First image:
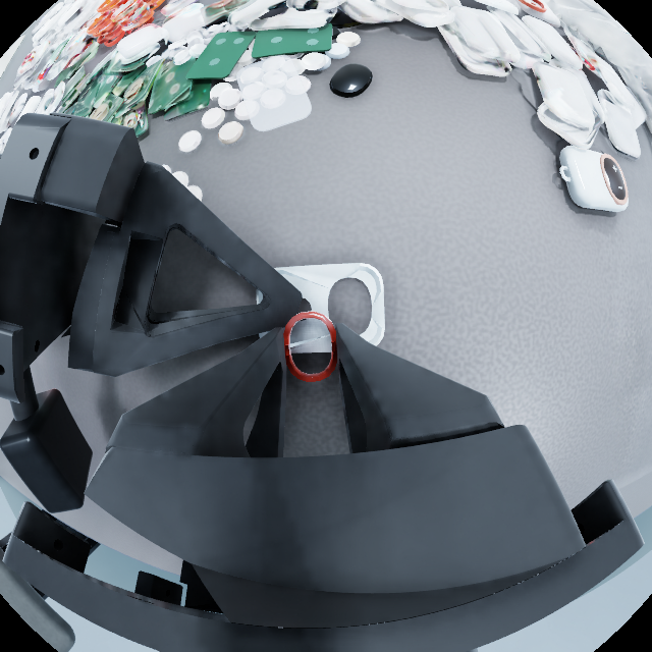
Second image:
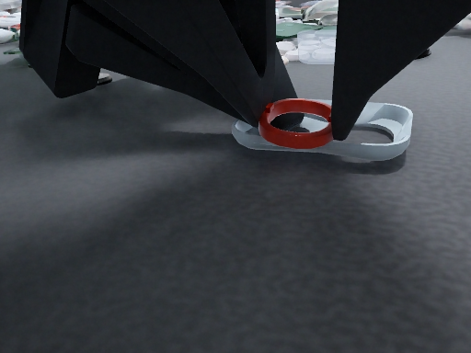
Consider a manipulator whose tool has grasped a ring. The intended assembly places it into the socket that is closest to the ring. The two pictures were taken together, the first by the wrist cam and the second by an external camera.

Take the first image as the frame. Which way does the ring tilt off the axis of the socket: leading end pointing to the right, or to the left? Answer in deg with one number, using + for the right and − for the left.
-5.4
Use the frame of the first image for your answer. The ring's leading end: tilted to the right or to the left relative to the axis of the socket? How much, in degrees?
left, 5.4 deg
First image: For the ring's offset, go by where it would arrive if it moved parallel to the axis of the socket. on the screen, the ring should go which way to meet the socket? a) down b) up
b
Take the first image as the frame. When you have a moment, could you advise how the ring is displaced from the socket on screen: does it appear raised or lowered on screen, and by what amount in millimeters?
Lowered, 15.0 mm
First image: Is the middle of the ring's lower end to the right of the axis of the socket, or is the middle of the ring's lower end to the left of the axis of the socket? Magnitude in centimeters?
left, 0.32 cm
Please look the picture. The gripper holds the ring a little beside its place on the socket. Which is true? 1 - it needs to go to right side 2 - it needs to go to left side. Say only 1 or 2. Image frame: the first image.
1
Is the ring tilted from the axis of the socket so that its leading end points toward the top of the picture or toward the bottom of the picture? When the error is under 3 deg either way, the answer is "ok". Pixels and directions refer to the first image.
ok
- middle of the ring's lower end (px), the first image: (310, 346)
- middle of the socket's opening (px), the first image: (319, 308)
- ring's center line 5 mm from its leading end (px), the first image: (310, 348)
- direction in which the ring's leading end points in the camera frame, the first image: [-0.02, -0.10, 0.99]
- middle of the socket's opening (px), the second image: (322, 119)
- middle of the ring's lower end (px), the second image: (298, 128)
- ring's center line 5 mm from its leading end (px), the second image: (300, 111)
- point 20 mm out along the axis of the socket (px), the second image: (323, 55)
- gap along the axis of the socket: 0.25 cm
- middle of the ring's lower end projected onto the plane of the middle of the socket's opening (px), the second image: (298, 136)
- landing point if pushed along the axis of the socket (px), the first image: (311, 345)
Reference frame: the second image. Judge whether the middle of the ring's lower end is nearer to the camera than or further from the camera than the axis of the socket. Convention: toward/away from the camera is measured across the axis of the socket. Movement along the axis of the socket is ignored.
nearer
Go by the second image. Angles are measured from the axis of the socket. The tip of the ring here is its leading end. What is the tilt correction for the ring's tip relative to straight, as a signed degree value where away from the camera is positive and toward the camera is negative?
-1.9°
